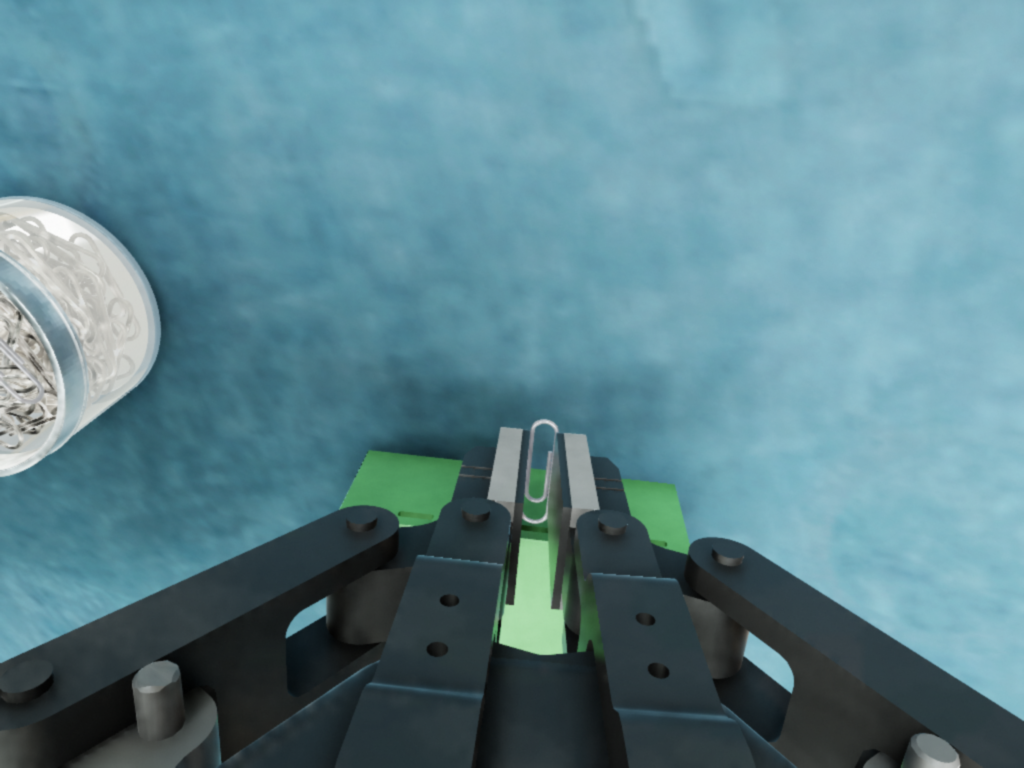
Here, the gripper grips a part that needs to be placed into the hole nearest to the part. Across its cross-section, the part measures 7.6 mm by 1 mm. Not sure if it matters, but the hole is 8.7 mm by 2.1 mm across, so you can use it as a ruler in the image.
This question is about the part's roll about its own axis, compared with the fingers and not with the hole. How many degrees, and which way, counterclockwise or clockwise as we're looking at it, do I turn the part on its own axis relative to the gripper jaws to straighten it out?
6.0 degrees counterclockwise
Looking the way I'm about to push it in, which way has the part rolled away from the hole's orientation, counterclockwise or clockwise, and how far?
Clockwise, 5.0°.
